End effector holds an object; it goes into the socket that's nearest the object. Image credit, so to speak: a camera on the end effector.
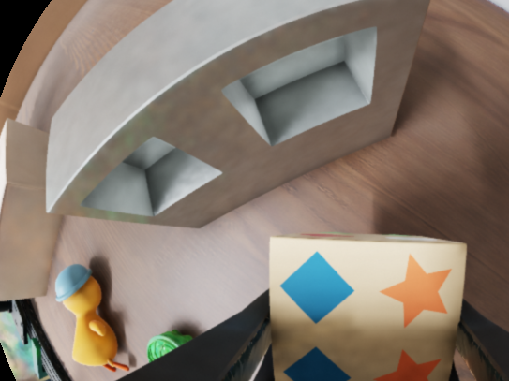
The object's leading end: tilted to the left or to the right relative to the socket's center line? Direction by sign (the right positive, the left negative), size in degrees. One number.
27

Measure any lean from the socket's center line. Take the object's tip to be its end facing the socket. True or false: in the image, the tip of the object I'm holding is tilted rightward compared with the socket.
True

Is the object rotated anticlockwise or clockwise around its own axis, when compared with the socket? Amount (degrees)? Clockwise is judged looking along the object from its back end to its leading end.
1 deg anticlockwise

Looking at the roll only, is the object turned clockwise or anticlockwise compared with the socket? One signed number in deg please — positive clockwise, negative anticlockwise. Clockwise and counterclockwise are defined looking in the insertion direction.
-1

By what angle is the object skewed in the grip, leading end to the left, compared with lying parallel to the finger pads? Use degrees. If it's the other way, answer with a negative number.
-1

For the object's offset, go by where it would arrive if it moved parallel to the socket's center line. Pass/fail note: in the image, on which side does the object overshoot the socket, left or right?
Left

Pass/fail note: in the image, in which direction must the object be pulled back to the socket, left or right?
Right

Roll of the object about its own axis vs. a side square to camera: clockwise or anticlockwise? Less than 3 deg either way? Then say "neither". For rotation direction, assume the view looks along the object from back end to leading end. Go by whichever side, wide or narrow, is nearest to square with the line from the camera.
neither

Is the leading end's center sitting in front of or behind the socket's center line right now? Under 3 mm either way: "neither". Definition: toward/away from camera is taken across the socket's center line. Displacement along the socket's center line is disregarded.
neither

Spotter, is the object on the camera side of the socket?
No

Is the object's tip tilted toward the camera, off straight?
Yes.

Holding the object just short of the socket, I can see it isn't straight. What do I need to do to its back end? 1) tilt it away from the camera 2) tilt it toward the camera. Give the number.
2

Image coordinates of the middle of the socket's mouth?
(312, 95)

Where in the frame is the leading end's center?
(367, 235)

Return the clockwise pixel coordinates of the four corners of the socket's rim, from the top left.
(218, 90), (378, 24), (371, 103), (271, 147)

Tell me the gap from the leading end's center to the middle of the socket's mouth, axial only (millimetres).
54.8

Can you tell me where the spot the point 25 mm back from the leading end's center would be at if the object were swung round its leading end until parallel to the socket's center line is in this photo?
(397, 302)

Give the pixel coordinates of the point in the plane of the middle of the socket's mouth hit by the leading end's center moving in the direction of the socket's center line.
(305, 101)
